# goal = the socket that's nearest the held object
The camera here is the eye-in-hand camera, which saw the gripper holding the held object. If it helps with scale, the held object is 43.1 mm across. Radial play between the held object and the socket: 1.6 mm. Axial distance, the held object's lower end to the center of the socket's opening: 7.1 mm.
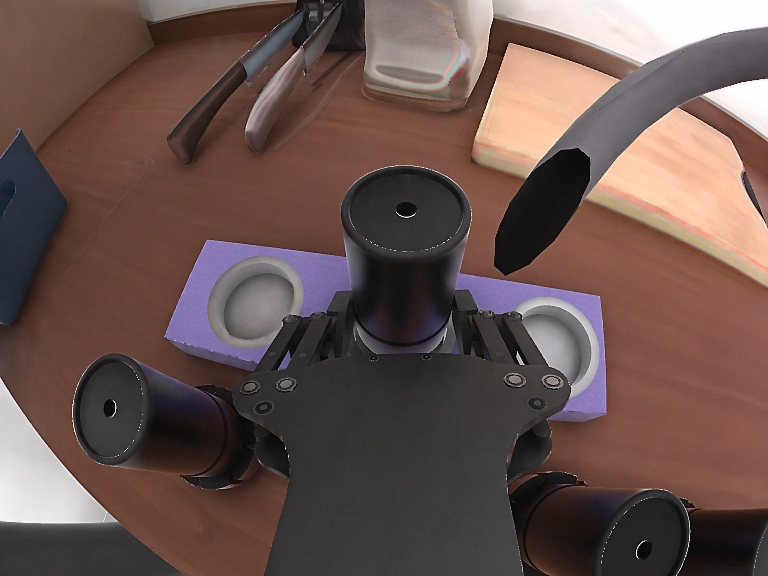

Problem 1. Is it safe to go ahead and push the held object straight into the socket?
Not yet. Swing the held object's rear end 3° towards the camera, pivoting on its bottom. Then slide it straight in.
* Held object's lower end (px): (401, 318)
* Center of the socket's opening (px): (399, 324)
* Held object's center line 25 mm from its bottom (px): (402, 291)
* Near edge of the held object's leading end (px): (399, 361)
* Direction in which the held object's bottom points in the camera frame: [0.02, 0.52, 0.85]
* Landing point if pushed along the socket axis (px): (401, 324)
